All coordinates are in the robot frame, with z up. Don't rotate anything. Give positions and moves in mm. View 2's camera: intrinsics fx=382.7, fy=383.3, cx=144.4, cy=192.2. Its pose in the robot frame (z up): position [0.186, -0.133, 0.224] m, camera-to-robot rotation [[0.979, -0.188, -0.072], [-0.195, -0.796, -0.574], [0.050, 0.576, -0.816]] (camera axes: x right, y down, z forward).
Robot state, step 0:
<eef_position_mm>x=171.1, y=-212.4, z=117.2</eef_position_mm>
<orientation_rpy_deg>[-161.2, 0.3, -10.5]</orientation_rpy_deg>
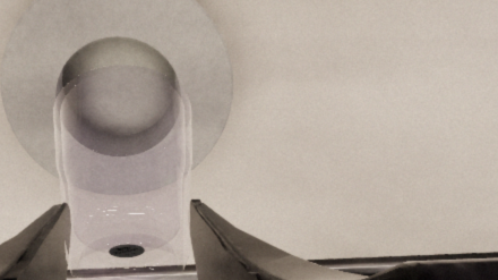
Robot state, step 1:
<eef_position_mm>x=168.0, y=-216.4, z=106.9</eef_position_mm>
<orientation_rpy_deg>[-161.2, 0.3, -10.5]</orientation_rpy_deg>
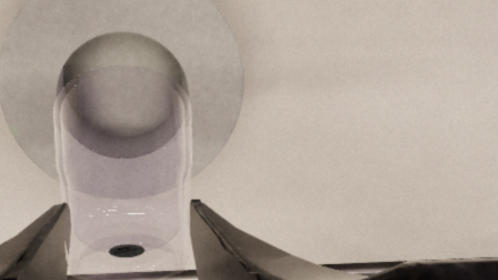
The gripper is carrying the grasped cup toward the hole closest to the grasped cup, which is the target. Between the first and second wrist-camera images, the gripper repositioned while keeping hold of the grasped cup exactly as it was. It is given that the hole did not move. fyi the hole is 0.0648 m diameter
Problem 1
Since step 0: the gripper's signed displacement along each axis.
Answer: x=-3.1, y=-4.0, z=-10.3
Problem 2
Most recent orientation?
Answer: [-161.2, 0.3, -10.5]
